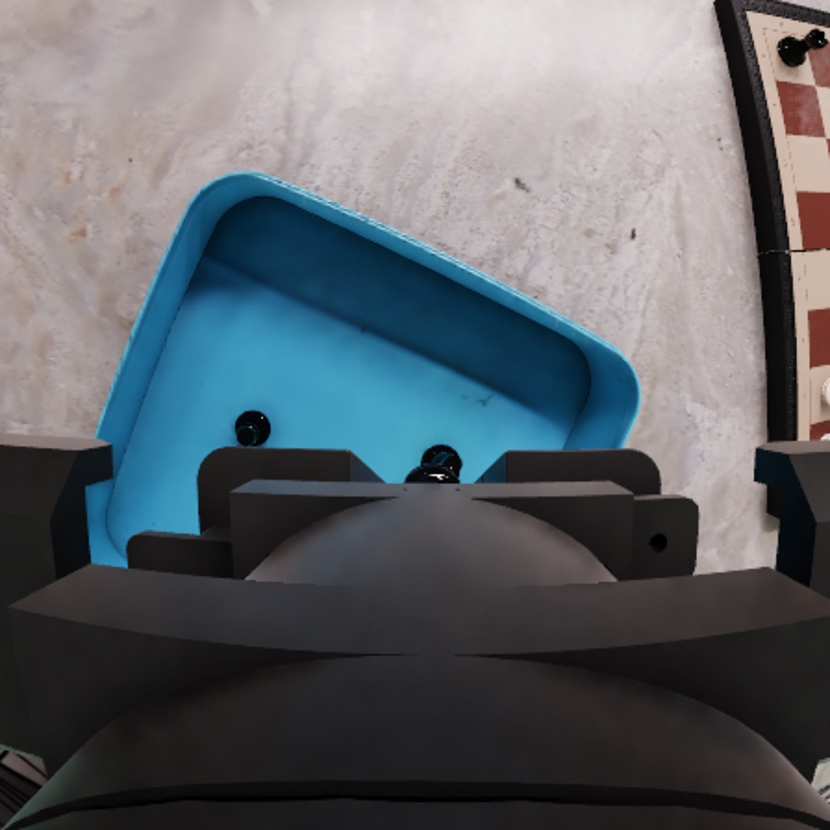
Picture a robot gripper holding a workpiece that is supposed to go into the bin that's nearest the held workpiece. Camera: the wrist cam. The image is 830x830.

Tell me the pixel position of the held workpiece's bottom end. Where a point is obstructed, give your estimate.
(432, 490)
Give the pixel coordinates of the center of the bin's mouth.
(336, 499)
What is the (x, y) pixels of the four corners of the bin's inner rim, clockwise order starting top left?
(215, 153), (657, 370), (453, 751), (53, 599)
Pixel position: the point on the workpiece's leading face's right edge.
(461, 486)
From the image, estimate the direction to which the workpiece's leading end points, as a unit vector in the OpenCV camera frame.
[-0.03, -0.16, 0.99]
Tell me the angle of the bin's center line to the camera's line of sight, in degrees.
18
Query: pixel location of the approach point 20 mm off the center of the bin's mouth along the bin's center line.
(335, 519)
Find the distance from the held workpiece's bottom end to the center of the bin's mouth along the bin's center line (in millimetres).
11
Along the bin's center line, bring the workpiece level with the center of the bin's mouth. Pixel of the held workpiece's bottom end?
(427, 480)
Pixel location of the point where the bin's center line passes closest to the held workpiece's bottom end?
(336, 510)
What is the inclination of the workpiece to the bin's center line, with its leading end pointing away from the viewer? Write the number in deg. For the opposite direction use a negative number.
-2
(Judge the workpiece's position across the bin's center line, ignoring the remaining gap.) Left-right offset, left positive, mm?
-32 mm
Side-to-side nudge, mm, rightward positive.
-32 mm
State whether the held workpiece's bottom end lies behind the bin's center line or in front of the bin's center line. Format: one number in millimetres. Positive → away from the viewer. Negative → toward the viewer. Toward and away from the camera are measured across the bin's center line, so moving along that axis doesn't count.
-2
